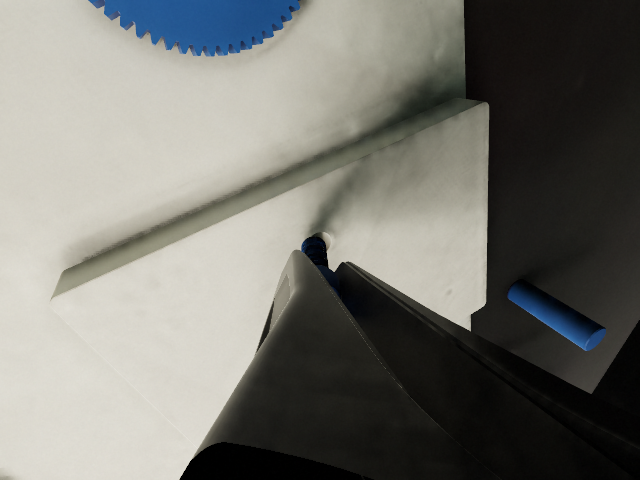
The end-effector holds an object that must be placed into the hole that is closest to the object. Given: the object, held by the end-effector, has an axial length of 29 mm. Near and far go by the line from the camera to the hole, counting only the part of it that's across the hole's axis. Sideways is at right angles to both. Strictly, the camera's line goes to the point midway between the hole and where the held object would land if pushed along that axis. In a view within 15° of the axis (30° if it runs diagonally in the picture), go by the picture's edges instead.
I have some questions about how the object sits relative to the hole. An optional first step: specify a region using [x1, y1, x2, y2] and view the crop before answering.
[240, 190, 340, 290]
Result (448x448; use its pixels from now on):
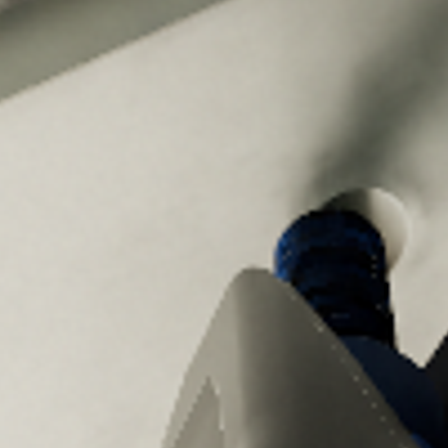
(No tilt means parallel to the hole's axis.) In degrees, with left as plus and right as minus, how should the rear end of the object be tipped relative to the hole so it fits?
-18°
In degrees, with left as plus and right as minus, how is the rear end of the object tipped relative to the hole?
+18°
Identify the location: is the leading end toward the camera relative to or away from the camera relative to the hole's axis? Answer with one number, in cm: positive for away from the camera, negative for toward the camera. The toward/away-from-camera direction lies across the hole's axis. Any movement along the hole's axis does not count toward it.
-0.36
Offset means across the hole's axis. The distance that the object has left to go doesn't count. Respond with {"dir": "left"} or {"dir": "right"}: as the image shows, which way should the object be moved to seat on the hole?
{"dir": "right"}
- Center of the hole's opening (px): (355, 242)
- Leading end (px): (329, 253)
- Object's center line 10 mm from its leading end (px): (334, 327)
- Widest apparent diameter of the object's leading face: 111 px
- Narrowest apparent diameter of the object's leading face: 96 px
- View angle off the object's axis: 30°
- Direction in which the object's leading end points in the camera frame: [-0.05, -0.48, 0.87]
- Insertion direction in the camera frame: [-0.40, -0.43, 0.80]
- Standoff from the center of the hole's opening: 0.37 cm
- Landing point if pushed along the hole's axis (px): (310, 230)
